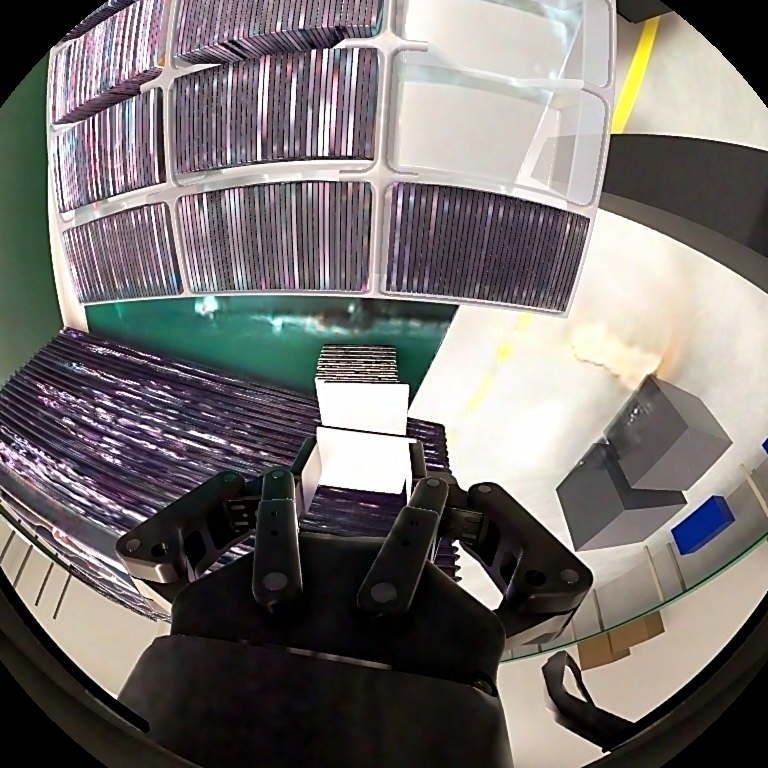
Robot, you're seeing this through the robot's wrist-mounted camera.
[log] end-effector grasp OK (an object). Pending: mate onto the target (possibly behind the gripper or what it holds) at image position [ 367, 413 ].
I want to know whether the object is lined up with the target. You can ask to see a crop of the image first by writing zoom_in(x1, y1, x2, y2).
zoom_in(260, 330, 450, 520)
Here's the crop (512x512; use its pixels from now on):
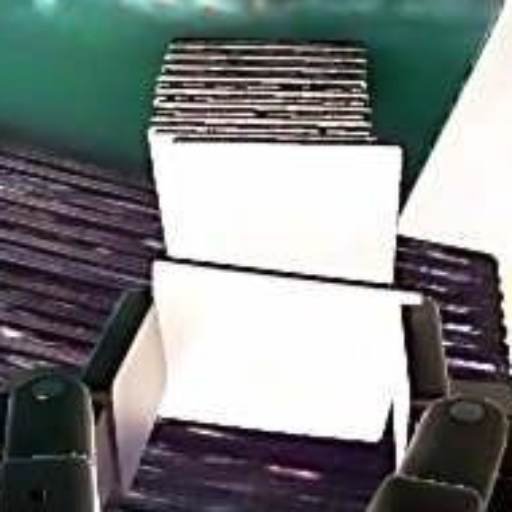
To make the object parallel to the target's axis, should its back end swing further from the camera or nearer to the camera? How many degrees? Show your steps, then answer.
If it were straight, the object would be seen about 52° from end-on
It's seen about 49° from end-on
Its back end leans 52 - 49 = 3° nearer to the camera, so its leading end points further from the camera
=> 3 degrees further
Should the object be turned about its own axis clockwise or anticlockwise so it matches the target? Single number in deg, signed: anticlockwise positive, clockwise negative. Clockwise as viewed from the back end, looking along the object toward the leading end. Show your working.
Across its leading end, its midline runs from [154, 337] to [400, 366]
Matched to the target, that would run from [156, 348] to [402, 356]
So it's rolled about 8° clockwise
=> 8
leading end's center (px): [277, 353]
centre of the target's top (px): [288, 225]
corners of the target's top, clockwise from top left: [169, 140], [404, 145], [393, 297], [191, 291]
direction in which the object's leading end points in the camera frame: [0.03, -0.58, 0.81]
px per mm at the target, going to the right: 4.5
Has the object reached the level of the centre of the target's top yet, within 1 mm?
no
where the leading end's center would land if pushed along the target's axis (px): [290, 228]
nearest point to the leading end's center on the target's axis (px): [275, 350]
